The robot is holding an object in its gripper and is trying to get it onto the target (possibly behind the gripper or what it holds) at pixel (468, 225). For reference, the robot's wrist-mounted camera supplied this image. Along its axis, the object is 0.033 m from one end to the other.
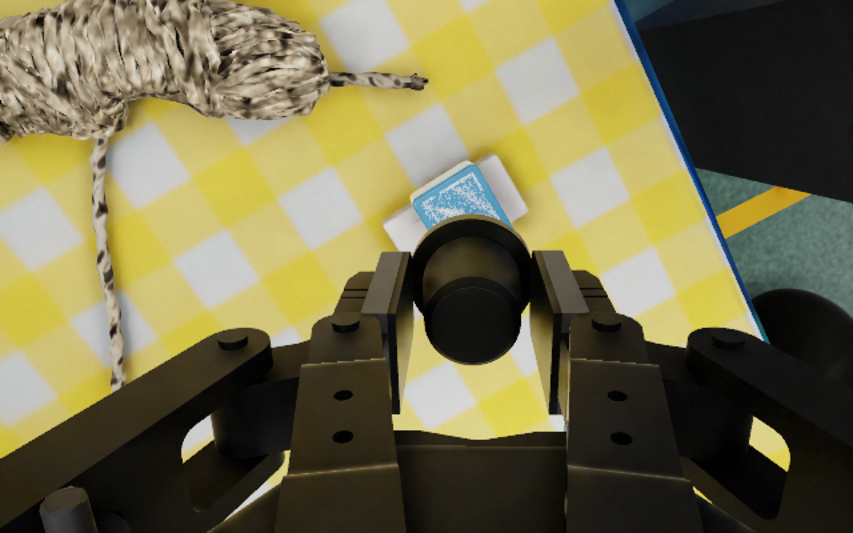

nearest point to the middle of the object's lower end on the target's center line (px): (535, 305)

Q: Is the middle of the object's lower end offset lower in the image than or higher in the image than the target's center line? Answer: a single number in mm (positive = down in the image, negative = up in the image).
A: -9.8

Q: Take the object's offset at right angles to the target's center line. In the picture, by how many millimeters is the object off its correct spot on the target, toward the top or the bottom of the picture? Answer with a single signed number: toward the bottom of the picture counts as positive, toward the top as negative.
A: -9.8 mm

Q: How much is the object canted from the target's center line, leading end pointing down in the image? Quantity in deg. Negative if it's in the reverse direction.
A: -4

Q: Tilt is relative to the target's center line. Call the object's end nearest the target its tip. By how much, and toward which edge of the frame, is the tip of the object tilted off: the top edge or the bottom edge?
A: 4° toward the top edge
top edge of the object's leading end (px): (472, 212)

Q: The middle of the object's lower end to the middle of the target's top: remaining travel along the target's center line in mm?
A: Can't tell exactly from nearly end-on: roughly 97 to 126 mm. A side view would settle it.
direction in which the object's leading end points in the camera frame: [0.05, -0.33, 0.94]
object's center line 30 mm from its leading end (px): (472, 319)

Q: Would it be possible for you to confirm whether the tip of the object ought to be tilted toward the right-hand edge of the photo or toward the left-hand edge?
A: It ought to be tilted toward the left-hand edge.

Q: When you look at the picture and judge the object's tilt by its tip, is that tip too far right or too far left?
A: The tip is too far right.

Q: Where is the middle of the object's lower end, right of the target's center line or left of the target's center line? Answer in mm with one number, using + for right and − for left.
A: -17.2

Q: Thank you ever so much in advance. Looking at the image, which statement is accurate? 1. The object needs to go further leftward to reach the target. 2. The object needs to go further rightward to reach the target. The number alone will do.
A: 2
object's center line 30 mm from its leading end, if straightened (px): (495, 308)
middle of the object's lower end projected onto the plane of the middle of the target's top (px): (427, 202)
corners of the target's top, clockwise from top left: (409, 202), (475, 161), (525, 248), (462, 286)
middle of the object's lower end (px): (471, 271)
